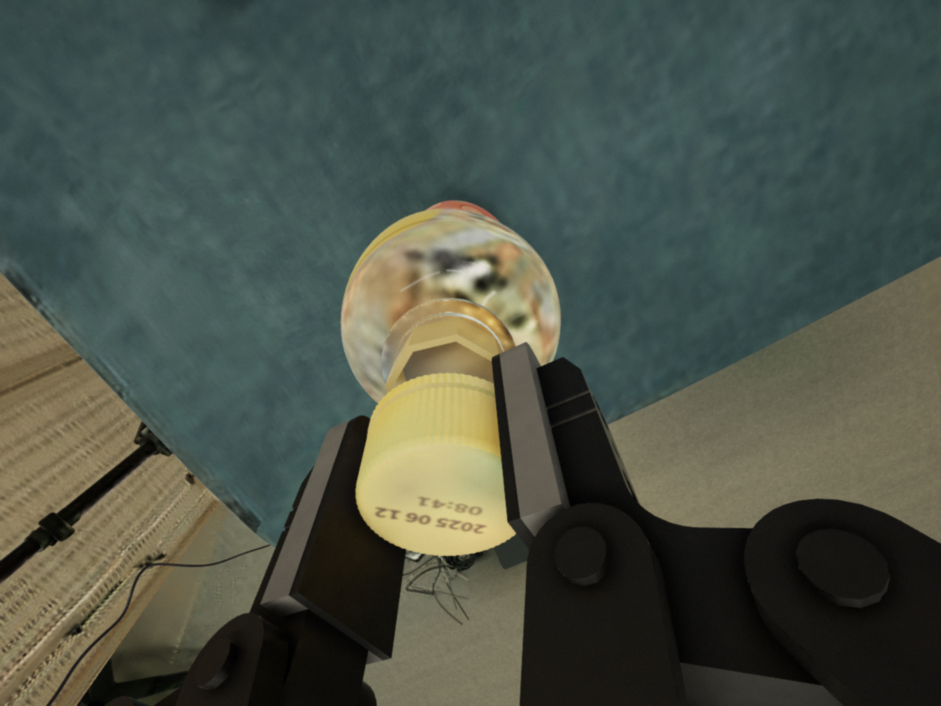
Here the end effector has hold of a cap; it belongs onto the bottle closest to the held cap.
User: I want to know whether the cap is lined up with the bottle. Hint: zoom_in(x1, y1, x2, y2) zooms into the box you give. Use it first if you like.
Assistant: zoom_in(270, 260, 560, 550)
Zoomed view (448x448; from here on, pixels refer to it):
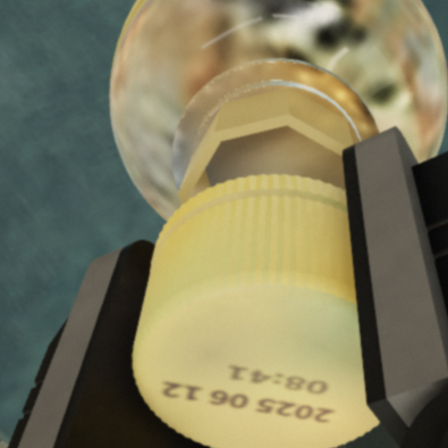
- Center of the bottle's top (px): (275, 205)
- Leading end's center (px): (276, 270)
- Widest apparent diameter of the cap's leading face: 244 px
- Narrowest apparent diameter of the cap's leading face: 176 px
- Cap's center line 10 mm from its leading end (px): (273, 332)
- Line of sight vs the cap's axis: 44.9°
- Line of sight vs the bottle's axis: 25.5°
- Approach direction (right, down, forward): [-0.02, -0.34, 0.94]
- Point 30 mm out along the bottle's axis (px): (265, 350)
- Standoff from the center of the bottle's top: 0.0058 m
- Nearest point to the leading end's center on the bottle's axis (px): (274, 226)
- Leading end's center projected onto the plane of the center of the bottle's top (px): (277, 247)
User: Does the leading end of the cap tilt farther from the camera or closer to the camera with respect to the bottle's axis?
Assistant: Closer
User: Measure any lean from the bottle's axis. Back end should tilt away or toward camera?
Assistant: toward
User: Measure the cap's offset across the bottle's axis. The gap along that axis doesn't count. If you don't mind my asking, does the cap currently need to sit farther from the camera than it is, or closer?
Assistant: closer
